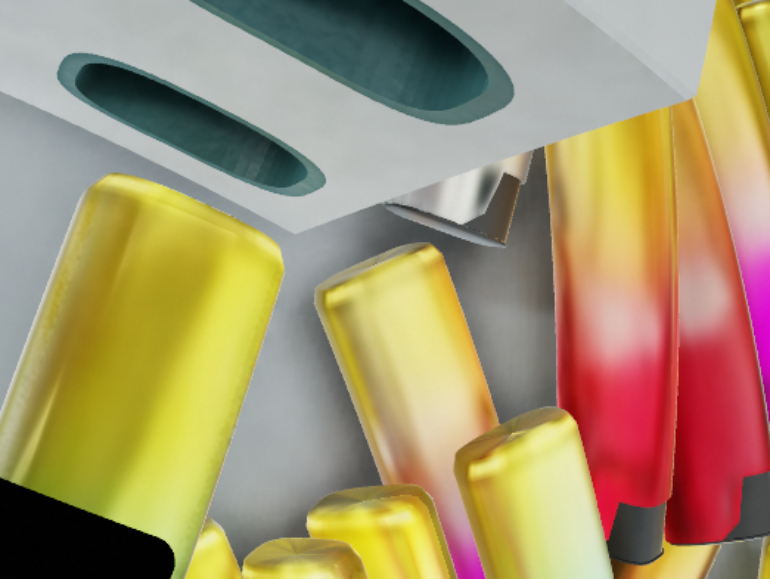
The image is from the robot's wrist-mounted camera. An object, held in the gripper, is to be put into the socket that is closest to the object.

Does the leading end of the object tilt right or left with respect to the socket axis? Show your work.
Leading end at (190, 214)
30 mm back along its center line: (90, 503)
If it were straight, that would be at (68, 496)
The difference has a component of 21.2 px right
At about 10.71 px/mm, that's 21.2 / 10.71 = 2.0 mm
Its tail end leans asin(2.0 / 30) = 4° that way, so its leading end points left
Answer: Left
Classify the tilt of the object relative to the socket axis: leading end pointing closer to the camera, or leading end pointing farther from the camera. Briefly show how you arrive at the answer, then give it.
If it were straight, the object would be seen about 74° from end-on
It's seen about 67° from end-on
Its tail end leans 74 - 67 = 7° closer to the camera, so its leading end points farther from the camera
Answer: Farther
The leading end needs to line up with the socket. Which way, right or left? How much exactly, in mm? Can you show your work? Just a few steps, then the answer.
Leading end at (190, 214), socket at (190, 127)
Gap along the axis ≈ 8.0 mm
Pushed straight in, it lands at (219, 145)
Its miss has a component of 33.9 px right
Scale that way ≈ 10.22 px/mm
Offset = 33.9 / 10.22 = 3.3 mm
Answer: Left, 3.3 mm
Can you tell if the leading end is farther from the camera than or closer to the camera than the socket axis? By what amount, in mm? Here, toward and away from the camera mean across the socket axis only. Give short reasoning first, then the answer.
Leading end at (190, 214), socket at (190, 127)
Gap along the axis ≈ 8.0 mm
Pushed straight in, it lands at (219, 145)
Its miss has a component of 4.9 px farther from the camera
Scale that way ≈ 3.55 px/mm
Offset = 4.9 / 3.55 = 1.4 mm
Answer: Farther, 1.4 mm
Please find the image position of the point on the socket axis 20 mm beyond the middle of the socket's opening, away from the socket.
(111, 308)
